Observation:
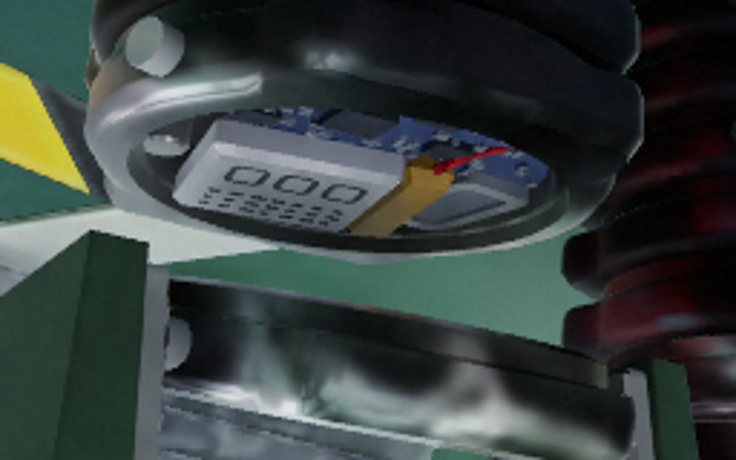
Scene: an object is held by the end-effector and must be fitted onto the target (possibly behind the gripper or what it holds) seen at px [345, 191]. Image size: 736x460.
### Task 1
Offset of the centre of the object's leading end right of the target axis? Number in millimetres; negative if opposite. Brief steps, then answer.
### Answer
Leading end at [373, 318], target at [345, 191]
Gap along the axis ≈ 8.2 mm
Pushed straight on, it lands at [381, 231]
Its miss has a component of 39.4 px right
Scale that way ≈ 11.22 px/mm
Offset = 39.4 / 11.22 = 3.5 mm
Final answer: 3.5
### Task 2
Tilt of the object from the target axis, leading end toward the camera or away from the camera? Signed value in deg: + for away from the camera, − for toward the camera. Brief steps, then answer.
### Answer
If it were straight, the object would be seen about 77° from end-on
It's seen about 87° from end-on
Its back end leans 87 - 77 = 10° away from the camera, so its leading end points toward the camera
Final answer: -10
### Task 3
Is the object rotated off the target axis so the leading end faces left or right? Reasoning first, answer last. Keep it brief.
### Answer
Leading end at [373, 318]
10 mm back along its center line: [352, 429]
If it were straight, that would be at [364, 429]
The difference has a component of 11.1 px left
At about 11.3 px/mm, that's 11.1 / 11.3 = 1.0 mm
Its back end leans asin(1.0 / 10) = 6° that way, so its leading end points right
Final answer: Right
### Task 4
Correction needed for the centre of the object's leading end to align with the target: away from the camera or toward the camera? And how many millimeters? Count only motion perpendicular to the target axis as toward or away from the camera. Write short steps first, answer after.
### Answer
Leading end at [373, 318], target at [345, 191]
Gap along the axis ≈ 8.2 mm
Pushed straight on, it lands at [381, 231]
Its miss has a component of 36.7 px away from the camera
Scale that way ≈ 3.37 px/mm
Offset = 36.7 / 3.37 = 10.9 mm
Final answer: Toward, 10.9 mm
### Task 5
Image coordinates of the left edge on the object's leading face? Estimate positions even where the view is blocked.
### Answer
[140, 274]
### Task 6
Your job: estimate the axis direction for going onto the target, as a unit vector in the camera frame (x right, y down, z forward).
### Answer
[0.07, -0.92, 0.38]
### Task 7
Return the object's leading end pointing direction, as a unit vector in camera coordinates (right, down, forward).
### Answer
[0.18, -0.96, 0.20]
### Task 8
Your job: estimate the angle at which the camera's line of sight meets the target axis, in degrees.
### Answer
72°
